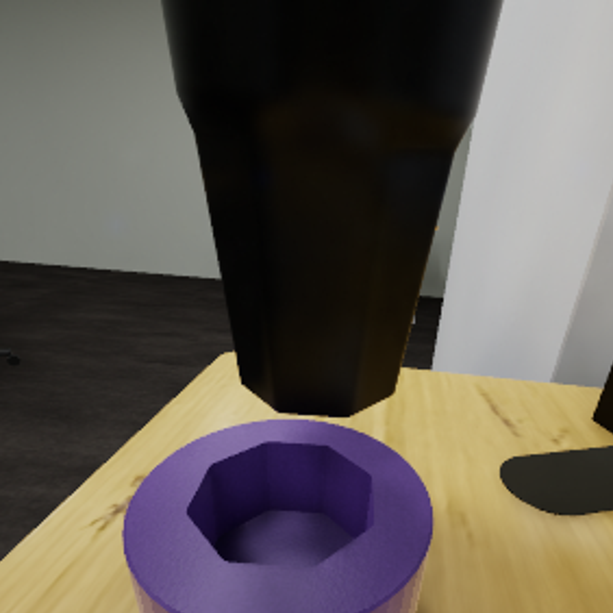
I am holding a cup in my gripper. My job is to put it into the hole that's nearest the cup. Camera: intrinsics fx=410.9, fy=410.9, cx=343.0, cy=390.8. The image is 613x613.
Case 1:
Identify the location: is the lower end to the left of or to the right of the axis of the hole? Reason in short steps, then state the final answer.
Lower end at (320, 374), hole at (285, 492)
Gap along the axis ≈ 36.8 mm
Pushed straight in, it lands at (316, 461)
Its miss has a component of 30.4 px to the right
Scale that way ≈ 2.75 px/mm
Offset = 30.4 / 2.75 = 11.1 mm
=> right

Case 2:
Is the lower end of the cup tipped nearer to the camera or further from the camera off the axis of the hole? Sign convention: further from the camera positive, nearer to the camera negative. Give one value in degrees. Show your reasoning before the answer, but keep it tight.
If it were straight, the cup would be seen about 65° from end-on
It's seen about 60° from end-on
Its top leans 65 - 60 = 5° nearer to the camera, so its lower end points further from the camera
=> 5

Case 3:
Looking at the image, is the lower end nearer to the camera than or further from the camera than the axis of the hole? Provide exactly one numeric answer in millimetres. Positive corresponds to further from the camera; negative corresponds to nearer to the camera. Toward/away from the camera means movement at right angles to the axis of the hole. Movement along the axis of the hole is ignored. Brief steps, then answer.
Lower end at (320, 374), hole at (285, 492)
Gap along the axis ≈ 36.8 mm
Pushed straight in, it lands at (316, 461)
Its miss has a component of 31.0 px further from the camera
Scale that way ≈ 1.75 px/mm
Offset = 31.0 / 1.75 = 17.7 mm
=> 17.7

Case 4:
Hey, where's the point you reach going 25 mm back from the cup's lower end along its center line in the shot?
(322, 305)

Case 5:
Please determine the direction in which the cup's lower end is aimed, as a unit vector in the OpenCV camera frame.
[-0.06, 0.84, 0.54]

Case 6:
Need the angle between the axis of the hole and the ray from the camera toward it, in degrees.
49°

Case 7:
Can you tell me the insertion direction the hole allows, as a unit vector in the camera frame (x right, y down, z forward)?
[-0.06, 0.89, 0.45]

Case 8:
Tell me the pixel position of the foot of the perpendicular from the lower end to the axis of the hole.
(285, 398)
